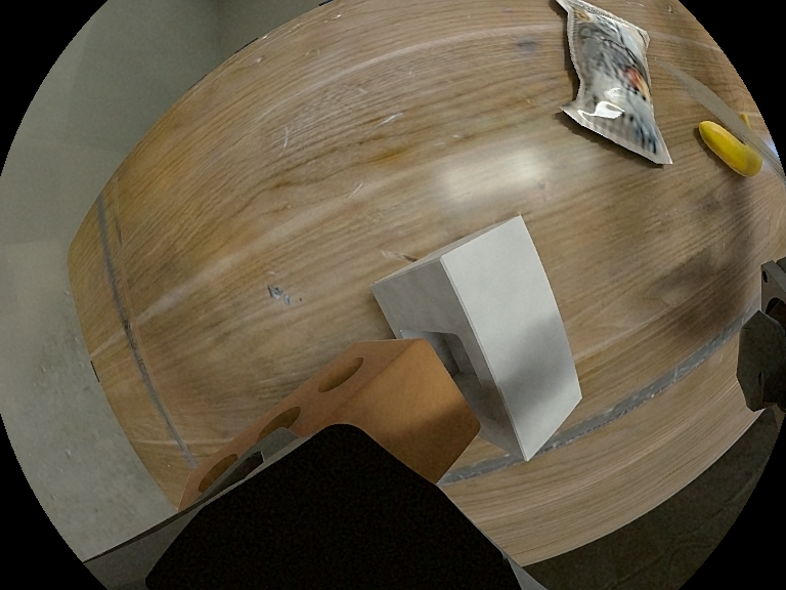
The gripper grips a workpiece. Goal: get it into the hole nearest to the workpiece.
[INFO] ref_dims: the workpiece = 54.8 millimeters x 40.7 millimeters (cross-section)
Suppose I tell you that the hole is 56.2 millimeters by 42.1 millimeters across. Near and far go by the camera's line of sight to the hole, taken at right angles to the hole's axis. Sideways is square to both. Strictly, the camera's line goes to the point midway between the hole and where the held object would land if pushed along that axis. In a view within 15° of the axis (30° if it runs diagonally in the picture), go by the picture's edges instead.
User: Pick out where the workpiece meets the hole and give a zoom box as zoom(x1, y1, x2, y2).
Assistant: zoom(300, 220, 570, 490)
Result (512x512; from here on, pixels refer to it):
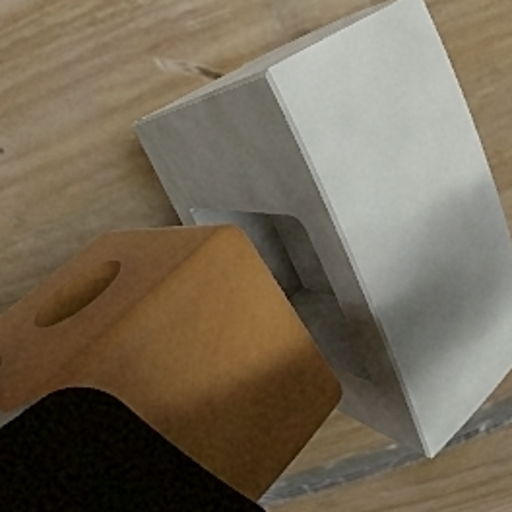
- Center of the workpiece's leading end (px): [215, 299]
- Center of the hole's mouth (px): [269, 285]
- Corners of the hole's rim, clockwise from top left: [187, 206], [299, 215], [373, 383], [250, 327]
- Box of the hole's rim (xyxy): [187, 206, 373, 383]
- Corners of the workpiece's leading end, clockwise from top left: [111, 226], [243, 217], [349, 386], [198, 347]
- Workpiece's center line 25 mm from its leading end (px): [129, 382]
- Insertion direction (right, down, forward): [0.82, -0.45, 0.34]
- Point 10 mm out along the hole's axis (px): [237, 308]
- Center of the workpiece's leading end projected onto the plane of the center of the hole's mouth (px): [276, 256]
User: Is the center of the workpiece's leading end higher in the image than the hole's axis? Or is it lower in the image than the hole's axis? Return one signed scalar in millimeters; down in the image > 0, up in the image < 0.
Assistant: -4.4
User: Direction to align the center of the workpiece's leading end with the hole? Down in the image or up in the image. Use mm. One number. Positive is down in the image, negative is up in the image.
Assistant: +4.4
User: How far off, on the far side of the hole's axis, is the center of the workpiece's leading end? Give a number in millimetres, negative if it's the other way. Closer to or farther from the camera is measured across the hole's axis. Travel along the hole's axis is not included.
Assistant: -14.0
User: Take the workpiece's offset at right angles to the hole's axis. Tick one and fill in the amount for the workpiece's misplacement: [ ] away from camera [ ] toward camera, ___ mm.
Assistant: Toward camera, 14.0 mm
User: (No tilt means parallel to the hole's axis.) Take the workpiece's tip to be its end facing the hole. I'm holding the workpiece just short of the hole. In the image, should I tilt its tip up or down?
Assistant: Down
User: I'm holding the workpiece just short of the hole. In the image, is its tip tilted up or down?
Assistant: Up
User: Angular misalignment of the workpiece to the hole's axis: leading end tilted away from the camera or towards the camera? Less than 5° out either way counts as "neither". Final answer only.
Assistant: Away
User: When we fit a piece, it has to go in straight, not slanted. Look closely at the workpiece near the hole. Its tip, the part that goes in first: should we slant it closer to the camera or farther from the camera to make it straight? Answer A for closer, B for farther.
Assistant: A
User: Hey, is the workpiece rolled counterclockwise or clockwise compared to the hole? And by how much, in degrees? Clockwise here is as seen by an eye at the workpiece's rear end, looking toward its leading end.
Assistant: Clockwise, 0.5°
